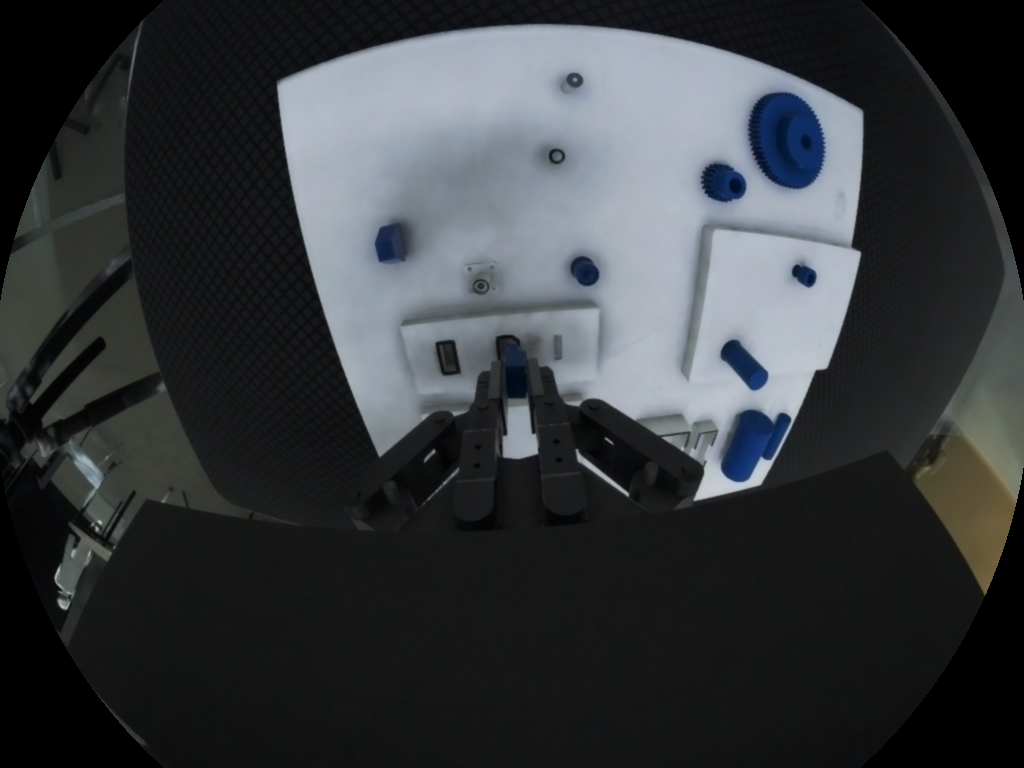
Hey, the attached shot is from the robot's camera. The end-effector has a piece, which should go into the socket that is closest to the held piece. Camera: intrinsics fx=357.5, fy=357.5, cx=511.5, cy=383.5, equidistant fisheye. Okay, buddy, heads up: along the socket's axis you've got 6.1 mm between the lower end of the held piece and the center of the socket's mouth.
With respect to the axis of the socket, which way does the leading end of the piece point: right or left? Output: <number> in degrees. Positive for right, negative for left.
1
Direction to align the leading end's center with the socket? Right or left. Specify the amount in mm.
3 mm left
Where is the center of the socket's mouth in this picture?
[509, 352]
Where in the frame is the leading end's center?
[514, 357]
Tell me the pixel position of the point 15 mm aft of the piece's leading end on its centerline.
[515, 372]
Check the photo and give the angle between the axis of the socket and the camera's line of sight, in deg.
30
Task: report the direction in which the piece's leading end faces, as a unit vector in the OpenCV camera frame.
[-0.03, -0.58, 0.81]
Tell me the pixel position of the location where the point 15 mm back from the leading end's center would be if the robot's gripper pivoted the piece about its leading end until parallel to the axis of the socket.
[515, 371]
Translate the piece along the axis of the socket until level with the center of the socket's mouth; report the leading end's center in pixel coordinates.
[514, 352]
